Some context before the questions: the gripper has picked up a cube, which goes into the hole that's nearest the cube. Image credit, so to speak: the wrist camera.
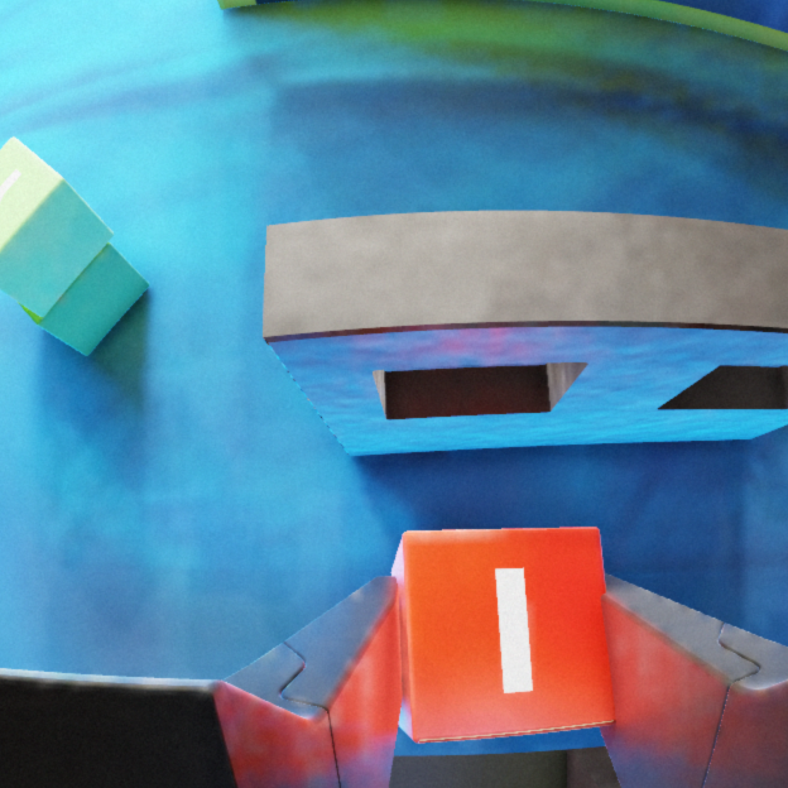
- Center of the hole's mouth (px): (474, 393)
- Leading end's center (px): (485, 549)
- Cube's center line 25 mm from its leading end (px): (495, 699)
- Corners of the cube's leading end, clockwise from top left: (402, 529), (600, 525), (544, 563), (390, 568)
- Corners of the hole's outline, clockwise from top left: (371, 370), (589, 362), (549, 412), (386, 420)
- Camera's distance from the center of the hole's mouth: 11.5 cm
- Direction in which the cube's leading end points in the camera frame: [-0.06, -0.97, 0.25]
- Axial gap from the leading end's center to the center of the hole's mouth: 28.2 mm
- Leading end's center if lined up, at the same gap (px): (485, 549)
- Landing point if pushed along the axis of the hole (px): (474, 385)

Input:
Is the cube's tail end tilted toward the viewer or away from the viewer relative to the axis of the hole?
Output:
Toward

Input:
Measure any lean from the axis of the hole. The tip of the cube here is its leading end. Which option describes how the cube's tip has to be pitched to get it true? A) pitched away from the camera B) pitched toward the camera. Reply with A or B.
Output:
B

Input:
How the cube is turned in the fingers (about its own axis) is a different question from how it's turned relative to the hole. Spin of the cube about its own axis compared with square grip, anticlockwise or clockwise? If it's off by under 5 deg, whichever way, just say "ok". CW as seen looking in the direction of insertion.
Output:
Clockwise

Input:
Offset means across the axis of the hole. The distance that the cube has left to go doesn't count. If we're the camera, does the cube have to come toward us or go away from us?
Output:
away from us

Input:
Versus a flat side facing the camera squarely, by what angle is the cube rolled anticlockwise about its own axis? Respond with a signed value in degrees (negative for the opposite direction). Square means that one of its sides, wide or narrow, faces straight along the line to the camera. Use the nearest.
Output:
-12

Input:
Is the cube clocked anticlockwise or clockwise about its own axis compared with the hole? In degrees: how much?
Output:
Clockwise, 7 deg
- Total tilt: 11 deg
